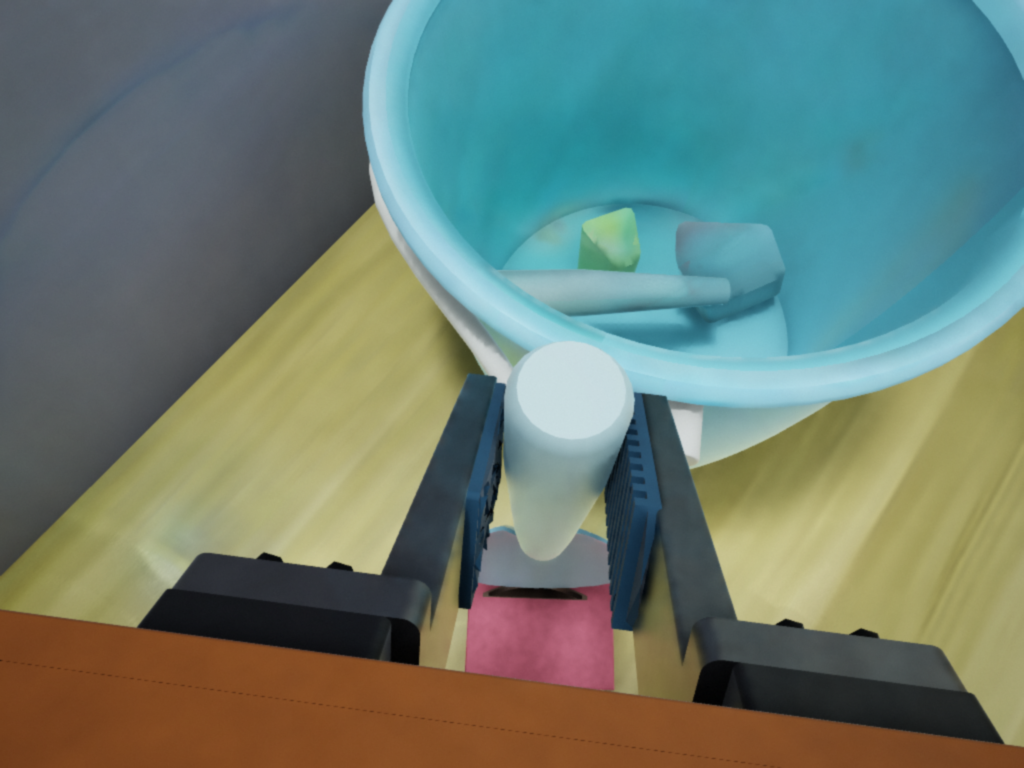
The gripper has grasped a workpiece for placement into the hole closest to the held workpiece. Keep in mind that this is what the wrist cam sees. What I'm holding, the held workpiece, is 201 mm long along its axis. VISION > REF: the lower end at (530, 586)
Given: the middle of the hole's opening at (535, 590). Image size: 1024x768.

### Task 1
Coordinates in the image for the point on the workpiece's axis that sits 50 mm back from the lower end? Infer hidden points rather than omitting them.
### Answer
(534, 558)

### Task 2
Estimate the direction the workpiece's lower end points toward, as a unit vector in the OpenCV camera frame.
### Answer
[-0.01, 0.45, 0.90]

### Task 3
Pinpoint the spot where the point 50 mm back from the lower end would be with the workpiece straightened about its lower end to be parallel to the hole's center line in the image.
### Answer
(532, 570)

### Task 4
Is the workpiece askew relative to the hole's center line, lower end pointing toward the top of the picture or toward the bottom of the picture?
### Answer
Down

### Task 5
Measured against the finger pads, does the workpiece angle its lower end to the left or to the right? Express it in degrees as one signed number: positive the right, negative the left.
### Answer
0
